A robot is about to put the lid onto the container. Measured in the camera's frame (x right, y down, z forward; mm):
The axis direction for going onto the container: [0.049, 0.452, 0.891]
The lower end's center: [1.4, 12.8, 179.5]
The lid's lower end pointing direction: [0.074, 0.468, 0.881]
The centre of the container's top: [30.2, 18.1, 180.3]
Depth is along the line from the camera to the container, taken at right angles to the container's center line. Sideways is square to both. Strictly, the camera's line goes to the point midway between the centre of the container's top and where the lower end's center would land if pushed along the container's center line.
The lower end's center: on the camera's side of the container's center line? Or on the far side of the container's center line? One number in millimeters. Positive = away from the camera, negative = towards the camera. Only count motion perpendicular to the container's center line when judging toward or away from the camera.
1.1
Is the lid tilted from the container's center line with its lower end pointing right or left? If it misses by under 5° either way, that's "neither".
neither
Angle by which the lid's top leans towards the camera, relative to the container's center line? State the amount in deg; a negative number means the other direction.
-1
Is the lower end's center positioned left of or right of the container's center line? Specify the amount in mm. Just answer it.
Left, 29.0 mm
